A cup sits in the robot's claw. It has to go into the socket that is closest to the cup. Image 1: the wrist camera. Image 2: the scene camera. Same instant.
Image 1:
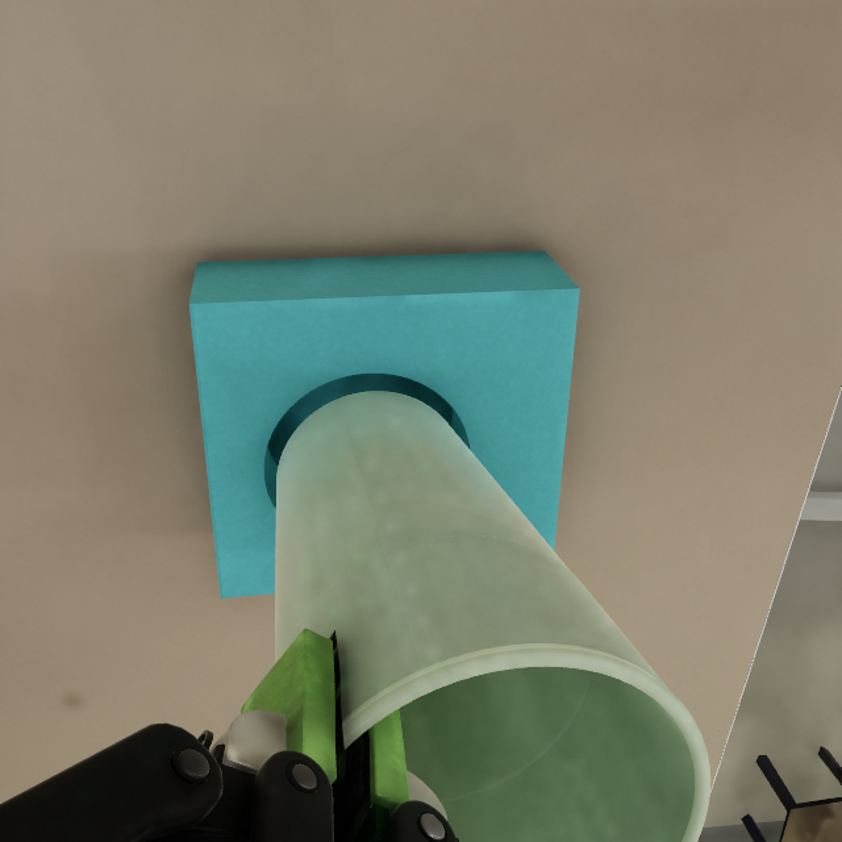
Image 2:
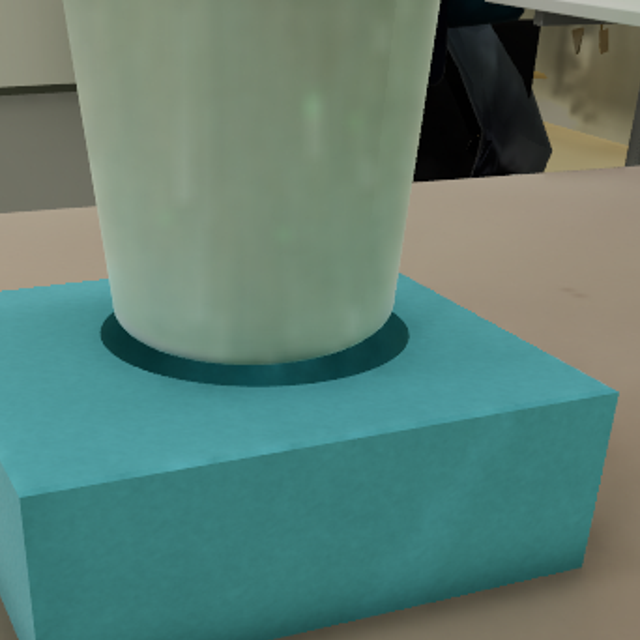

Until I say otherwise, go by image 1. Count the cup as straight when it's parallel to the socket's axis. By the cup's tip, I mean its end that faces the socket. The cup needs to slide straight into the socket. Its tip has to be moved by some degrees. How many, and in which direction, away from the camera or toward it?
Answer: 3 degrees, toward the camera.

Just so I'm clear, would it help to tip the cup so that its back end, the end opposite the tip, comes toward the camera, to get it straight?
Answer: No

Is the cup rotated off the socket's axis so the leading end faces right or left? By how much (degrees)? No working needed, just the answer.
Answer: left, 4°

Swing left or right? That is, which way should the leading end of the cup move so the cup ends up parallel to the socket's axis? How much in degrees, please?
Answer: right, 4°
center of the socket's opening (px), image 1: (368, 467)
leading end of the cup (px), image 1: (370, 476)
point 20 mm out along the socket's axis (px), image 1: (375, 498)
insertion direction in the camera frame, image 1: [-0.16, -0.46, 0.88]
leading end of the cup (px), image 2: (253, 308)
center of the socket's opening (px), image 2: (254, 328)
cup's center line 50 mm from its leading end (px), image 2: (251, 77)
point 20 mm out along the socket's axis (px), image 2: (255, 242)
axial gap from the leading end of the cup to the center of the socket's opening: 4.6 mm
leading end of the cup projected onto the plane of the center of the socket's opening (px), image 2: (252, 327)
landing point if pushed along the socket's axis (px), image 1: (369, 469)

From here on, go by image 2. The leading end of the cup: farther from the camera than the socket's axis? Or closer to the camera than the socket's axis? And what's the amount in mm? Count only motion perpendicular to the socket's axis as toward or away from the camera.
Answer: farther, 0.6 mm
